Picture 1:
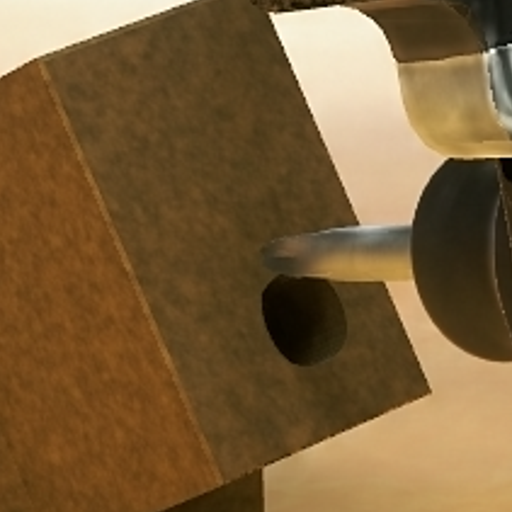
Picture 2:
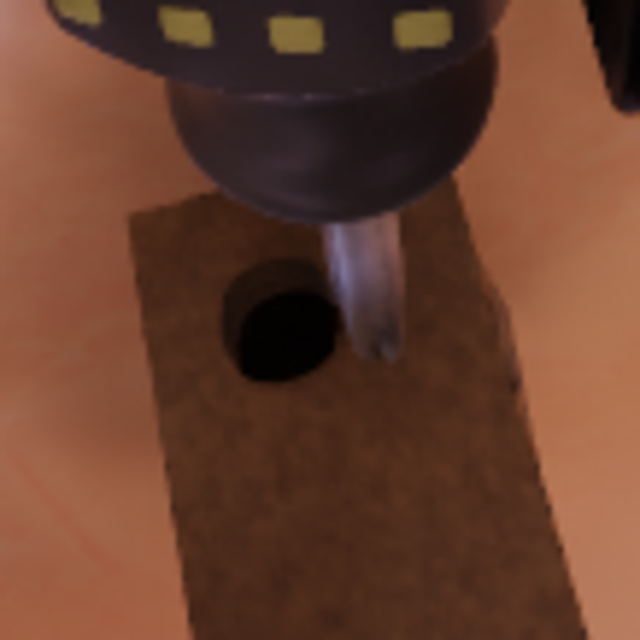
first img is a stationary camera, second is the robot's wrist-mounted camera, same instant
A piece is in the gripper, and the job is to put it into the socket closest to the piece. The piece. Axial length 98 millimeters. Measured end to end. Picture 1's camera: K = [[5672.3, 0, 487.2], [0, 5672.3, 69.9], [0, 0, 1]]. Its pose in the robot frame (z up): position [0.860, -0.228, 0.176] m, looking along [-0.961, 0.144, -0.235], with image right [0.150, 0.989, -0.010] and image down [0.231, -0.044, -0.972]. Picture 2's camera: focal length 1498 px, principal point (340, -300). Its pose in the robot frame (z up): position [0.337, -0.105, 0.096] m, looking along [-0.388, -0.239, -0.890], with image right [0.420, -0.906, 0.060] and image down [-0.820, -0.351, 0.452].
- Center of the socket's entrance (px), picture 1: (303, 317)
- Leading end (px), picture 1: (268, 256)
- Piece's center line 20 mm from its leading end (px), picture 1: (376, 253)
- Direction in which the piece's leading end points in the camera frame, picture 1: [-0.63, 0.04, 0.78]
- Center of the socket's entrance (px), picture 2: (280, 319)
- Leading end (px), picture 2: (383, 351)
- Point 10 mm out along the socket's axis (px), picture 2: (267, 291)
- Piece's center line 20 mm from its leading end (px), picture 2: (363, 230)
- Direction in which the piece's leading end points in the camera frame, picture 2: [0.10, 0.76, 0.64]
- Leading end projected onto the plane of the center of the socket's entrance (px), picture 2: (390, 376)
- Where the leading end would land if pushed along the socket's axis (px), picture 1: (219, 279)
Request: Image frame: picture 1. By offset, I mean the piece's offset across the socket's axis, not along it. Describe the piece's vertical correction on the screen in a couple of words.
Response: Move it down
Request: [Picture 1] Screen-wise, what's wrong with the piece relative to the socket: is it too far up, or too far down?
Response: It's too far up on the screen.
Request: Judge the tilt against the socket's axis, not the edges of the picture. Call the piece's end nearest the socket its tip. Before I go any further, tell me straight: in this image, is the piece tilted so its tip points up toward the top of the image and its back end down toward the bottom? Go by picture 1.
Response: Yes
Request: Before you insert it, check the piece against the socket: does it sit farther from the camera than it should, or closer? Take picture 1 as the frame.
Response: Closer
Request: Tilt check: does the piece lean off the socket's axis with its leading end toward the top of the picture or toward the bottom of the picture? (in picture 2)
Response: Down
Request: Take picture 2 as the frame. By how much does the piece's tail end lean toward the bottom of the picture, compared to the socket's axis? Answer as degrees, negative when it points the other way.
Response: -14.2
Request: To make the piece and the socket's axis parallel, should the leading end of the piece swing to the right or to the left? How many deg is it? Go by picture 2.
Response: 1.2 deg left
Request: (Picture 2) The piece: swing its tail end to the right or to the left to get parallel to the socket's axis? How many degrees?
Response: 1.2 deg right
